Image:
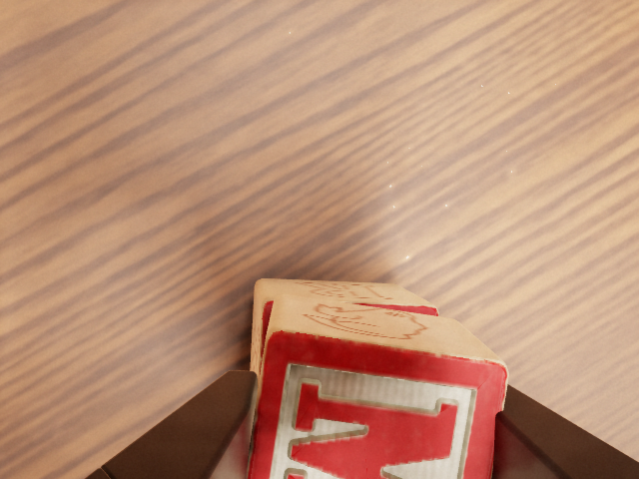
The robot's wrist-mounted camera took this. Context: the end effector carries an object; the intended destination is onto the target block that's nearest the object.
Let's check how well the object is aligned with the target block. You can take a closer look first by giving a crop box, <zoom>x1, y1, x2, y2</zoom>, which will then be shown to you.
<zoom>130, 149, 460, 479</zoom>
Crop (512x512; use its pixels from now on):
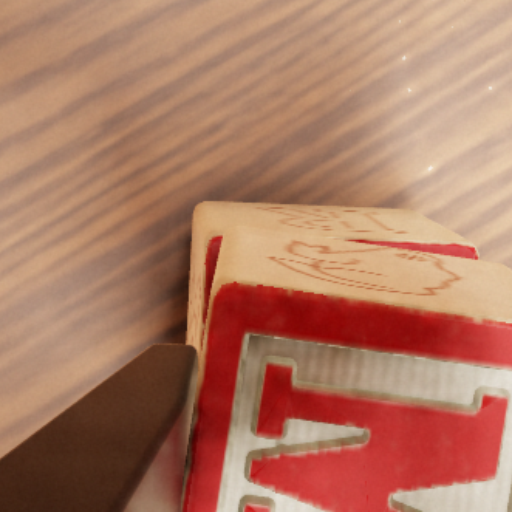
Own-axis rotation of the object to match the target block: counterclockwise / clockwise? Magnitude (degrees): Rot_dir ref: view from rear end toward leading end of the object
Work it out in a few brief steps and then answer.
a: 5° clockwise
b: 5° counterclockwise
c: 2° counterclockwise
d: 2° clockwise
Across its leading end, its midline runs from (203, 365) to (489, 405)
Matched to the target block, that would run from (202, 378) to (491, 392)
So it's rolled about 5° clockwise
=> b
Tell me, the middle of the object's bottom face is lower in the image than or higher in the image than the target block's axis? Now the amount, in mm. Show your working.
Leading end at (347, 385), target block at (337, 376)
Gap along the axis ≈ 4.6 mm
Pushed straight on, it lands at (339, 373)
Its miss has a component of 2.1 px up in the image
Scale that way ≈ 9.2 px/mm
Offset = 2.1 / 9.2 = 0.2 mm
=> 0.2 mm higher
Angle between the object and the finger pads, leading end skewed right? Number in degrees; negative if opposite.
0
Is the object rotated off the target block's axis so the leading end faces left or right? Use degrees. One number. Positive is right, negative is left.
6
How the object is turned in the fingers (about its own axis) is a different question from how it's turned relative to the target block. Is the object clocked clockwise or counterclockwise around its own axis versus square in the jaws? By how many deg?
6° clockwise
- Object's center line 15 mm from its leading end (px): (358, 431)
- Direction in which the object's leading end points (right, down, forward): [-0.03, -0.07, 1.00]
